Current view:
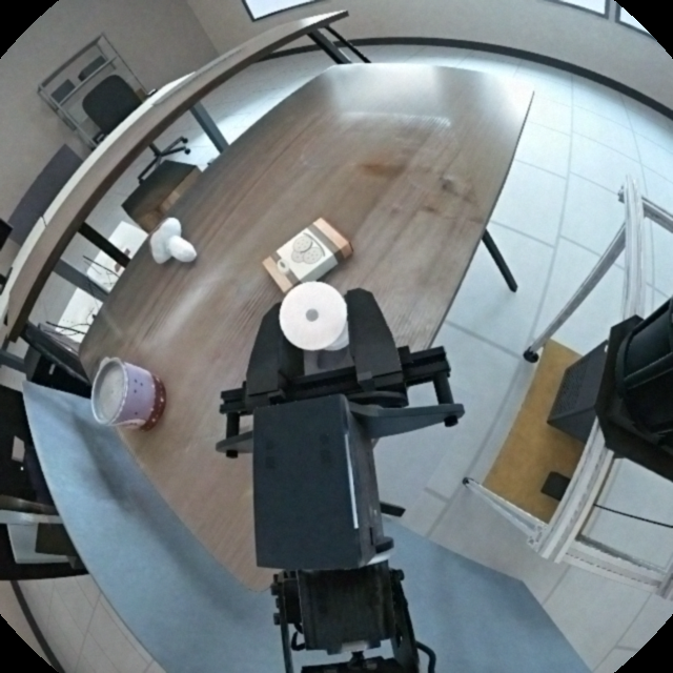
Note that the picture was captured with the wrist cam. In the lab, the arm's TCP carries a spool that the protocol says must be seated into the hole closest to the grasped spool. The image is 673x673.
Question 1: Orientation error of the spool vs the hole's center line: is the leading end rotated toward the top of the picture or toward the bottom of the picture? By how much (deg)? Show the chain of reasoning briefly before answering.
Leading end at (331, 324)
30 mm back along its center line: (321, 319)
If it were straight, that would be at (314, 301)
The difference has a component of 17.8 px toward the bottom of the picture
At about 1.8 px/mm, that's 17.8 / 1.8 = 9.9 mm
Its rear end leans asin(9.9 / 30) = 19° that way, so its leading end points toward the top of the picture
Answer: 19° up
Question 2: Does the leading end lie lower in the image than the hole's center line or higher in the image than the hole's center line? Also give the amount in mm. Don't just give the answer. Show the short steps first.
Leading end at (331, 324), hole at (324, 344)
Gap along the axis ≈ 10.0 mm
Pushed straight in, it lands at (336, 331)
Its miss has a component of 12.3 px toward the top of the picture
Scale that way ≈ 1.51 px/mm
Offset = 12.3 / 1.51 = 8.1 mm
Answer: 8.1 mm higher
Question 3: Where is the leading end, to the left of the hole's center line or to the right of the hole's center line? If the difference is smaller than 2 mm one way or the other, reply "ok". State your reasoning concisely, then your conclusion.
Leading end at (331, 324), hole at (324, 344)
Gap along the axis ≈ 10.0 mm
Pushed straight in, it lands at (336, 331)
Its miss has a component of 11.6 px to the right
Scale that way ≈ 1.56 px/mm
Offset = 11.6 / 1.56 = 7.4 mm
Answer: Right
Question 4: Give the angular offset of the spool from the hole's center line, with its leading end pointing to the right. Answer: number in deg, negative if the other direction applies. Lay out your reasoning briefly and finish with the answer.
Leading end at (331, 324)
30 mm back along its center line: (321, 319)
If it were straight, that would be at (314, 301)
The difference has a component of 6.2 px to the right
At about 1.92 px/mm, that's 6.2 / 1.92 = 3.2 mm
Its rear end leans asin(3.2 / 30) = 6° that way, so its leading end points to the left
Answer: -6
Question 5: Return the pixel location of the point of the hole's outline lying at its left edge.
(301, 347)
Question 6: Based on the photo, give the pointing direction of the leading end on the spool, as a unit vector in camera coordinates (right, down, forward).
[0.16, 0.04, 0.99]
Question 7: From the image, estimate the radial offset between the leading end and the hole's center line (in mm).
11.0
